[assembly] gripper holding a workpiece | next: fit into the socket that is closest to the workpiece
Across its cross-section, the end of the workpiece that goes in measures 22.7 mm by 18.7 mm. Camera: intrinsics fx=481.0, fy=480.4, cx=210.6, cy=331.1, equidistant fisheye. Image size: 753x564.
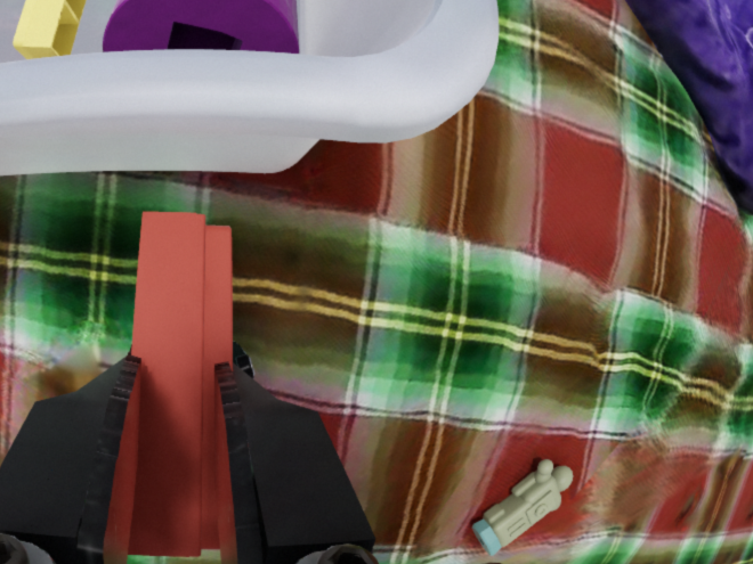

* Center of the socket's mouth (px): [199, 59]
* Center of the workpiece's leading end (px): [186, 240]
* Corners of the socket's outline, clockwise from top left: [173, 21], [244, 37], [222, 94], [159, 80]
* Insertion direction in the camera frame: [0.09, -0.94, 0.32]
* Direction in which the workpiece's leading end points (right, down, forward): [0.01, -0.94, 0.34]
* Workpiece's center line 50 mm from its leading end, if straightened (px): [161, 464]
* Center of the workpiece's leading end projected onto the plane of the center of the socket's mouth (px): [211, 60]
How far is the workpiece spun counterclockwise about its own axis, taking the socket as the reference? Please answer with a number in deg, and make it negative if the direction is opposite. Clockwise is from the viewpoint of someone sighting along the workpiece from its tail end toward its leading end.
+11
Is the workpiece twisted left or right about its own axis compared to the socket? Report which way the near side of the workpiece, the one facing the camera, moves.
Left
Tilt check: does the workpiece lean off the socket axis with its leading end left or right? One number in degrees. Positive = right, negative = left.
-4
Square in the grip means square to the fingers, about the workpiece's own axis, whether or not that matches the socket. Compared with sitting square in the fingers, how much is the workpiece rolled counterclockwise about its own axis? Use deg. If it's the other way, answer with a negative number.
+1
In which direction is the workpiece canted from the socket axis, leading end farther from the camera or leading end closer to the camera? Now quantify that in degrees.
Farther, 2°
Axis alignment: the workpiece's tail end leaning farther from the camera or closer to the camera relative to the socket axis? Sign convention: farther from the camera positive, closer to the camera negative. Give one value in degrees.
-2
